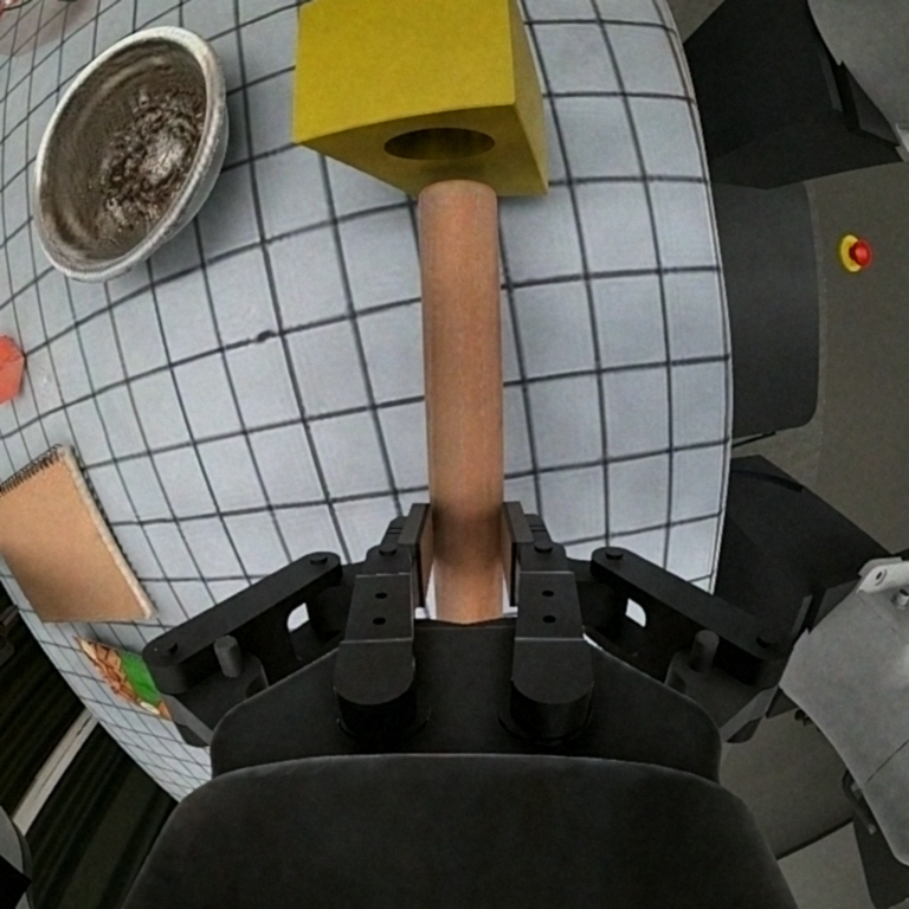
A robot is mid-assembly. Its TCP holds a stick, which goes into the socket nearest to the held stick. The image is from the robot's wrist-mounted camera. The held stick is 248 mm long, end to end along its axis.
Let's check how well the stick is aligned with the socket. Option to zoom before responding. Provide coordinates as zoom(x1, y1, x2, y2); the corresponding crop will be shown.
zoom(270, 0, 730, 460)
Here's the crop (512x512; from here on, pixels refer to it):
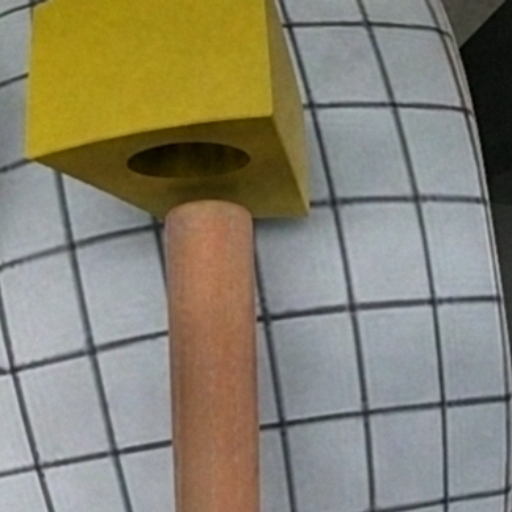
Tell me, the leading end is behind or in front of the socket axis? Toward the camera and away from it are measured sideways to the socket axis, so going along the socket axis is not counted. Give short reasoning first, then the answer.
Leading end at [207, 211], socket at [188, 161]
Gap along the axis ≈ 8.1 mm
Pushed straight in, it lands at [206, 187]
Its miss has a component of 26.4 px away from the viewer
Scale that way ≈ 0.97 px/mm
Offset = 26.4 / 0.97 = 27.2 mm
Answer: behind
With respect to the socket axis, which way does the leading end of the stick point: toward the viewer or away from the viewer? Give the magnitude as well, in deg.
8 degrees away
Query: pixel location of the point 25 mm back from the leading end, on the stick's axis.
[210, 283]
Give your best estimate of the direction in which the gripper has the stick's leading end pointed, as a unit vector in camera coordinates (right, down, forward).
[-0.03, -0.98, -0.22]
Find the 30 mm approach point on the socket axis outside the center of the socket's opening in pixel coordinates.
[191, 266]
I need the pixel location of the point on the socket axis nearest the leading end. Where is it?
[188, 188]
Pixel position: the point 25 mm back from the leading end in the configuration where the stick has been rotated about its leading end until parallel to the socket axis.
[209, 285]
